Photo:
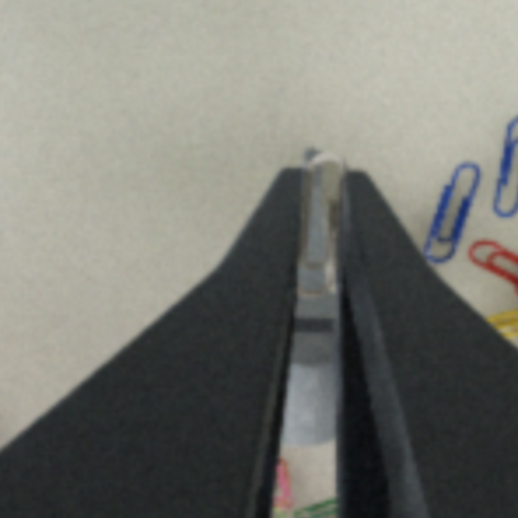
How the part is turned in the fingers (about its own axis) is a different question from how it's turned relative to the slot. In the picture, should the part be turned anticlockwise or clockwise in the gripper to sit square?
clockwise

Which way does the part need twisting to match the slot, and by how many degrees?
Clockwise, 15°

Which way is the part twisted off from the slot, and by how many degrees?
Counterclockwise, 15°

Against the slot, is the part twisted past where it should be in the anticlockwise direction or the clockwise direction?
anticlockwise
